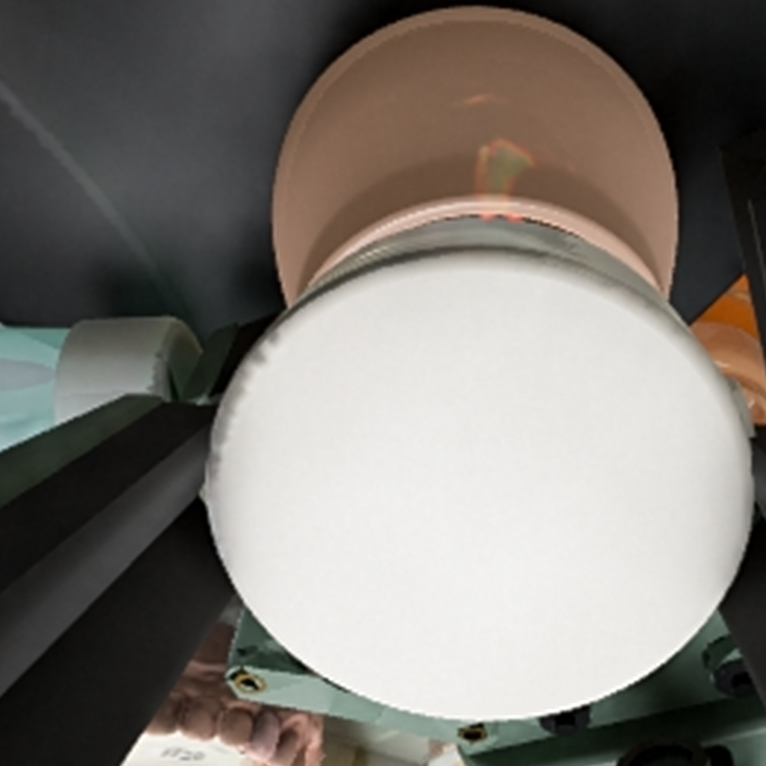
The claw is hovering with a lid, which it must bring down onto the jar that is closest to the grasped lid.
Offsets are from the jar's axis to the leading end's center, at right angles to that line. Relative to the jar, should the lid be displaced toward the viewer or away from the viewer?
Toward the viewer

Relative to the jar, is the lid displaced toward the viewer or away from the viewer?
Away from the viewer

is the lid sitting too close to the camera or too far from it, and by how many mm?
too far from the camera, 3 mm

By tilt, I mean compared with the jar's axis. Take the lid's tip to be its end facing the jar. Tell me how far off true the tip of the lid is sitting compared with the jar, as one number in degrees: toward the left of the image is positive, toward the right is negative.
-2.6°

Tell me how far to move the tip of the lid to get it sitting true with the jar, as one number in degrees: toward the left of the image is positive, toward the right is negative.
2.6°

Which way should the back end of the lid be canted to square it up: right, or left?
It should be canted right.

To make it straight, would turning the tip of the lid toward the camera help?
Yes

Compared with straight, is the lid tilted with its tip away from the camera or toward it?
It's tilted with its tip away from the camera.

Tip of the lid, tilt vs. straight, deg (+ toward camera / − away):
-16.0°
